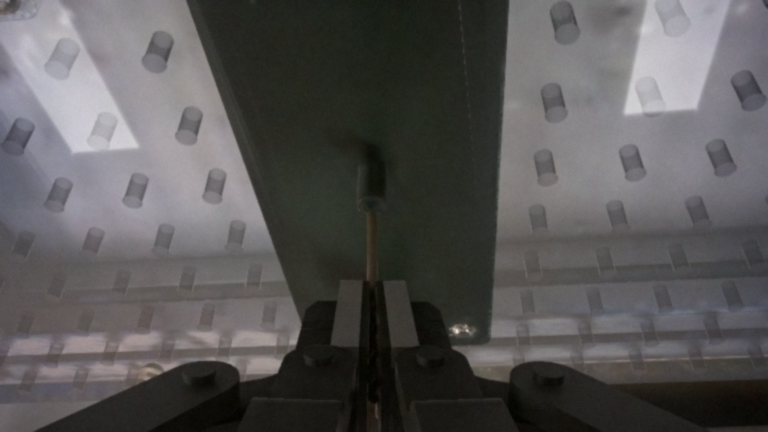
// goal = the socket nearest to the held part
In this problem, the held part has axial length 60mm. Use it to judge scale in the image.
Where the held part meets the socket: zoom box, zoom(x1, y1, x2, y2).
zoom(290, 190, 440, 340)
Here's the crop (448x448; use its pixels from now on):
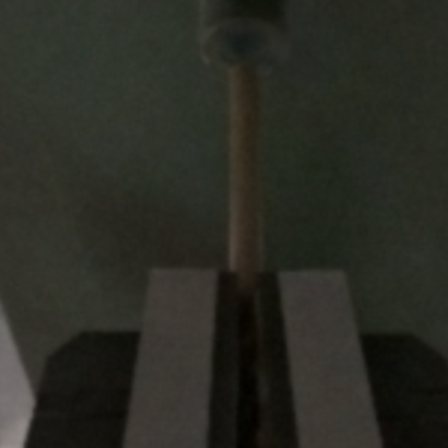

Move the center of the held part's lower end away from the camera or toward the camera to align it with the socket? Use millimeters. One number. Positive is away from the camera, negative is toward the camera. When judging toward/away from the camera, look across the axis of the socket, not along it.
+0.2

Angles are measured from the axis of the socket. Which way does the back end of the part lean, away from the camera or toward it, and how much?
Toward the camera, 13 degrees.

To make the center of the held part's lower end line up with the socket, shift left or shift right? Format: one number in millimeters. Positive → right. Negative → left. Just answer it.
-0.1

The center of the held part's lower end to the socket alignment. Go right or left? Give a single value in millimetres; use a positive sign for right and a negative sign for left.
-0.1

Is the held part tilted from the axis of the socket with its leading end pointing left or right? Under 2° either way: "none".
none
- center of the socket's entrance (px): (244,50)
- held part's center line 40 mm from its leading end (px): (247,407)
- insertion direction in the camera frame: [0.01, -0.77, 0.64]
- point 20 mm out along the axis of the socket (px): (238,235)
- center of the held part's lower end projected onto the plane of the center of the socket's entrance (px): (245,49)
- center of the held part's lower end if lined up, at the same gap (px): (243,72)
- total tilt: 13°
